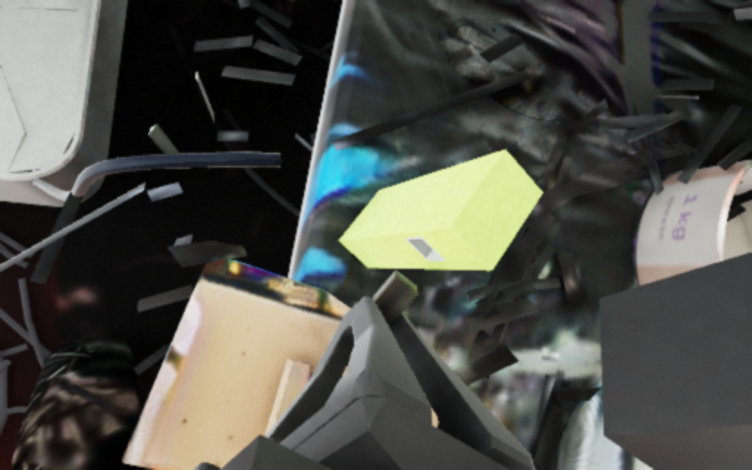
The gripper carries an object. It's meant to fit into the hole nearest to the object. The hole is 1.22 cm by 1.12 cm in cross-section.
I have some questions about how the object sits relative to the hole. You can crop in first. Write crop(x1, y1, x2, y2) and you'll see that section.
crop(330, 220, 480, 370)
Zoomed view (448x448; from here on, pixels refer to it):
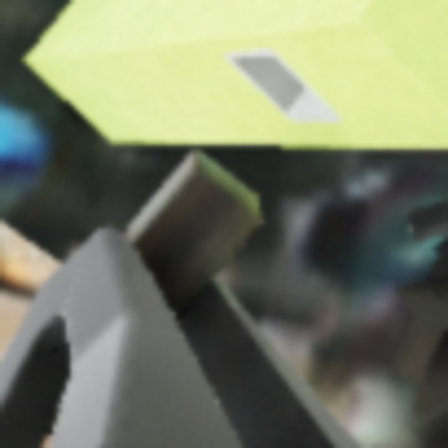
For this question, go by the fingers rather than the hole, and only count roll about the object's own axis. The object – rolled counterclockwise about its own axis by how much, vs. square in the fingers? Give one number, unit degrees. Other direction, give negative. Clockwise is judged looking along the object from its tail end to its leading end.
14
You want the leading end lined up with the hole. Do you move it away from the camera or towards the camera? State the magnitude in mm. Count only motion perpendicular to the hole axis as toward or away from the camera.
away, 3.3 mm
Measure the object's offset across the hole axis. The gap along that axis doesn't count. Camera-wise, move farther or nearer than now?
Farther
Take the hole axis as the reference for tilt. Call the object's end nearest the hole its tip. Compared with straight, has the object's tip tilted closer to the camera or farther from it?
Closer to the camera.
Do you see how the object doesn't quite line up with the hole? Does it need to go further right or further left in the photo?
It needs to go further left.
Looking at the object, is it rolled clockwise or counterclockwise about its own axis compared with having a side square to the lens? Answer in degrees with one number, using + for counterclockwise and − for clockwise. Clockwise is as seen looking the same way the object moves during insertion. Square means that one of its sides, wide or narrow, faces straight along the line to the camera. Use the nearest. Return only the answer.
-12
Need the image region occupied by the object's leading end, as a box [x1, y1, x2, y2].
[195, 146, 264, 220]
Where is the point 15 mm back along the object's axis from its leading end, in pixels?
(156,268)
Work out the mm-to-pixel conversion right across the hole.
7.4
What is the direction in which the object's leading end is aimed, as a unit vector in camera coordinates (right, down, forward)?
[0.62, -0.77, -0.16]
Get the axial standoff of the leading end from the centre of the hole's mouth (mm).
16.2 mm
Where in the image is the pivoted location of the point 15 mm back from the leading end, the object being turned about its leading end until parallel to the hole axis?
(162,275)
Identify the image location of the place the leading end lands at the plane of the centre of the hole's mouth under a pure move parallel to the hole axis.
(297,87)
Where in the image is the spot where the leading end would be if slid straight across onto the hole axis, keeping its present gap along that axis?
(213,180)
